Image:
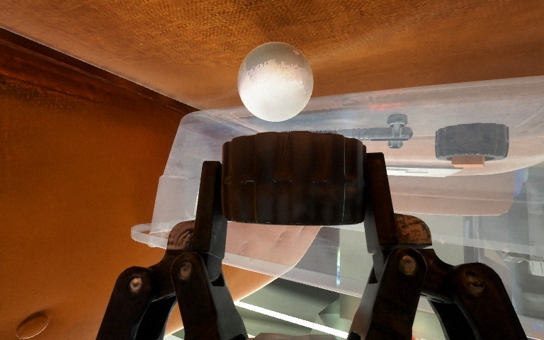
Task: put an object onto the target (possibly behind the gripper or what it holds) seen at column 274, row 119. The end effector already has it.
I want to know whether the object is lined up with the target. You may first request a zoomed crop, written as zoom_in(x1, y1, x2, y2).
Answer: zoom_in(190, 60, 420, 290)
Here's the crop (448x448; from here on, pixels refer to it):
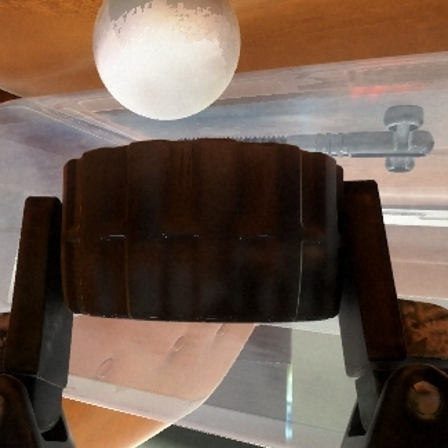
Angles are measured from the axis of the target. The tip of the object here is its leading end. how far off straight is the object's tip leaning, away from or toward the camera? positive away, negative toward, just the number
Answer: +3°
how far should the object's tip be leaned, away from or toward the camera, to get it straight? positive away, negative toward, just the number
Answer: -3°
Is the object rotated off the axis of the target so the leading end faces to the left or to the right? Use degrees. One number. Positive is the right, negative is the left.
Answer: 0
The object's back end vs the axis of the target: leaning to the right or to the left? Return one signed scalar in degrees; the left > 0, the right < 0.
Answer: 0
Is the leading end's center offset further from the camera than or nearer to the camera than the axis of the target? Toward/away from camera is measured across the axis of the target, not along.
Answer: Nearer
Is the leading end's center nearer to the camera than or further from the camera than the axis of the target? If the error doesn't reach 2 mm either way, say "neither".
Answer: Nearer
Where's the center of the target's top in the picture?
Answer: [164, 116]
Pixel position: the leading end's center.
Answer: [200, 172]
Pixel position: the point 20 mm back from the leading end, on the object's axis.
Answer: [199, 260]
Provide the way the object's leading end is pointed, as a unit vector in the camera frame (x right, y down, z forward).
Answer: [0.02, -0.99, 0.13]
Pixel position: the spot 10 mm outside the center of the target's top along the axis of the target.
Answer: [163, 156]
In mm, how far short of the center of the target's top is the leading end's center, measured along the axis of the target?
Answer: 15.3 mm
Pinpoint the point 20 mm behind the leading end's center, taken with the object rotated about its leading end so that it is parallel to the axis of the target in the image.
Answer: [198, 260]
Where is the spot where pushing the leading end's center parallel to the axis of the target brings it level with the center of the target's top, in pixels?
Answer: [201, 106]
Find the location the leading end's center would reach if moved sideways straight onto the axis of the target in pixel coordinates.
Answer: [163, 177]
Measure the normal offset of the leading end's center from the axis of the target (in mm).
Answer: 12.5 mm
